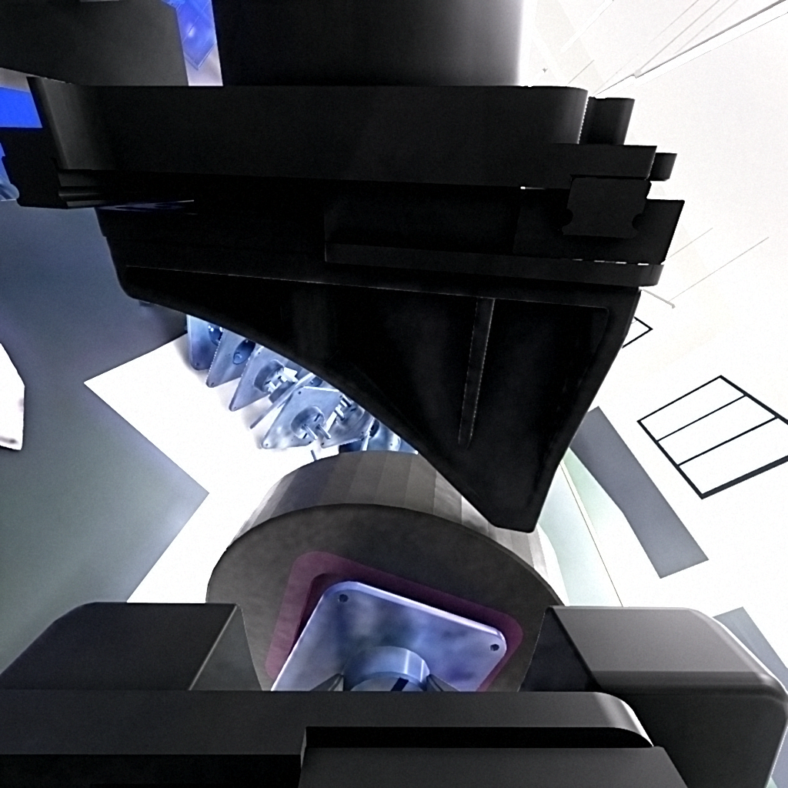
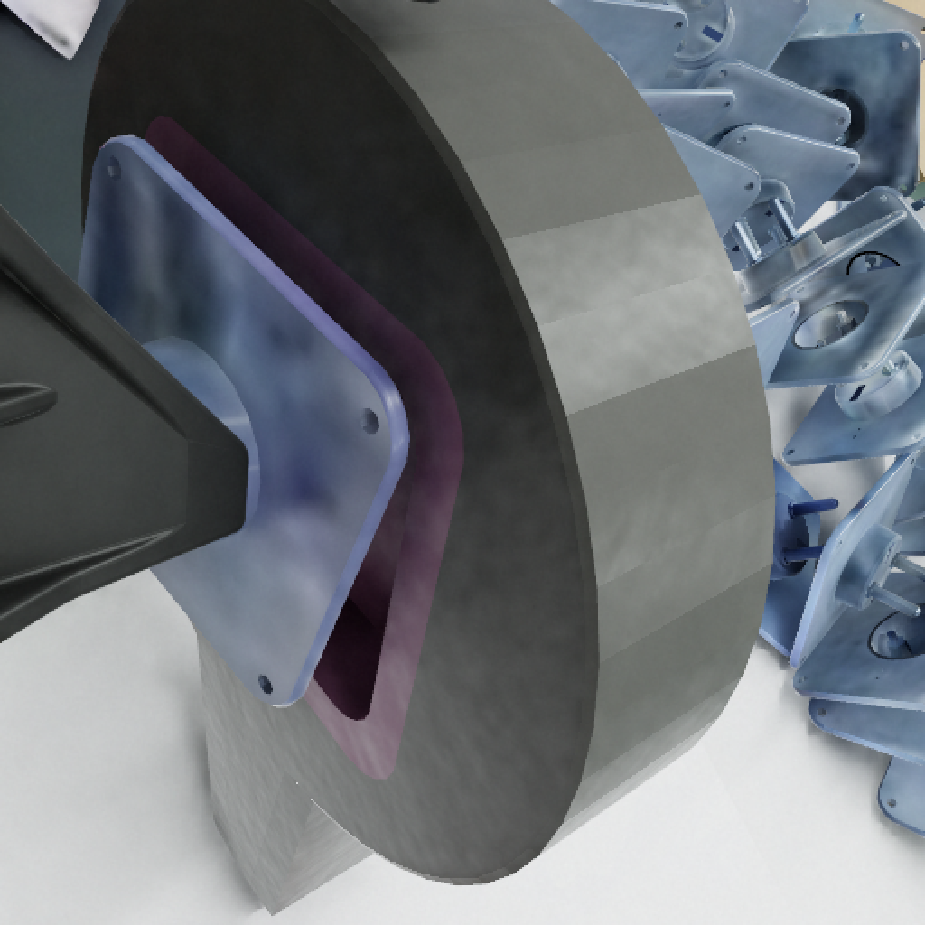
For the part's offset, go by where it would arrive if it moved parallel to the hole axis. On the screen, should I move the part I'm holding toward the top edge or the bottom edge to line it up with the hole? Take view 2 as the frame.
bottom

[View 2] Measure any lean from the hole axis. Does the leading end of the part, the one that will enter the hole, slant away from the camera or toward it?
away

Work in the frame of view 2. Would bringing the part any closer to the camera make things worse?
Yes

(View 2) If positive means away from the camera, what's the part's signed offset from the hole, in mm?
-7 mm

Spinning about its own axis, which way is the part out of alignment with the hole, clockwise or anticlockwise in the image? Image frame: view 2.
It's out clockwise.
